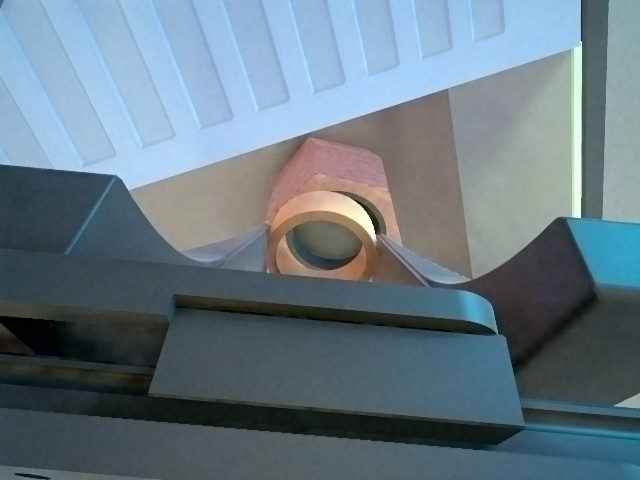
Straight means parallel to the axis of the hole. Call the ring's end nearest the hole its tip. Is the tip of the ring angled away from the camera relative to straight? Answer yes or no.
yes
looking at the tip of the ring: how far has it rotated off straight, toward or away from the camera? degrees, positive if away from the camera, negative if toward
+2°
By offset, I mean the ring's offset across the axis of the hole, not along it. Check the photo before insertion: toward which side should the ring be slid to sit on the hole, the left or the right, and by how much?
The right, 5.6 mm
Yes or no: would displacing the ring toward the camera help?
No
